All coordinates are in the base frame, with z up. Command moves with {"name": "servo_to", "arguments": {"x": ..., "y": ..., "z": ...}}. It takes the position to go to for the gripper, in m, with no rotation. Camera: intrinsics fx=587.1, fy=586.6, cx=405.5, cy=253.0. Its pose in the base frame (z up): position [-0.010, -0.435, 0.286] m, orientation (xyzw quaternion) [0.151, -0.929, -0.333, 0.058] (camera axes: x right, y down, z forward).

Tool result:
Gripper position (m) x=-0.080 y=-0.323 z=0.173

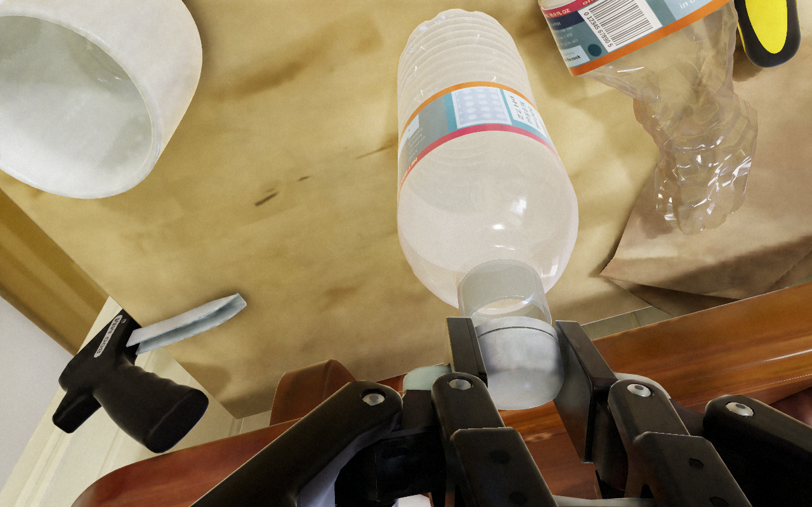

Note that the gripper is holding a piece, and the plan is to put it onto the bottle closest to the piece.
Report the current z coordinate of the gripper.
0.173
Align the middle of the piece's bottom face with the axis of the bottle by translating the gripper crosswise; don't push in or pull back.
{"name": "servo_to", "arguments": {"x": -0.079, "y": -0.324, "z": 0.173}}
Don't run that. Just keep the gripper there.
{"name": "servo_to", "arguments": {"x": -0.080, "y": -0.323, "z": 0.173}}
